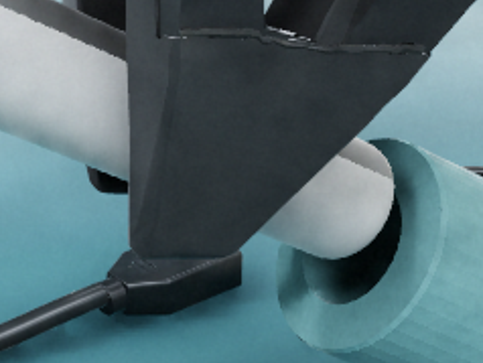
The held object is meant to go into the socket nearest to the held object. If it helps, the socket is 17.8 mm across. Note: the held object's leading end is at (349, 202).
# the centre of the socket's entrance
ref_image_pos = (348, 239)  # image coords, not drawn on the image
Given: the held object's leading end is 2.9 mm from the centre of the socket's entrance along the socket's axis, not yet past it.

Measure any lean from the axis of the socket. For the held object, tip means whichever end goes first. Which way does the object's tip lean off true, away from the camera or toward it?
Away

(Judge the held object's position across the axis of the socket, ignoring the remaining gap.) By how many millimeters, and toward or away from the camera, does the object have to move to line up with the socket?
1 mm away from the camera.

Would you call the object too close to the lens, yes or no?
Yes

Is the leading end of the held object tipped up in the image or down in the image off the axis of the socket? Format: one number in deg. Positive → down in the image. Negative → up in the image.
-1.4

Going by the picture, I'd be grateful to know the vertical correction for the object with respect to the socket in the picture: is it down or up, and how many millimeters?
Down, 4 mm

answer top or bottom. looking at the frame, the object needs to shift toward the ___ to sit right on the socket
bottom
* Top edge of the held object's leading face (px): (375, 146)
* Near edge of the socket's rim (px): (392, 261)
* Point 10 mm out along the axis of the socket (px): (284, 210)
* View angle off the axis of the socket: 54.1°
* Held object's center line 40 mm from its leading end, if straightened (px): (75, 77)
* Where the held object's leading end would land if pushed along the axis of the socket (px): (367, 211)
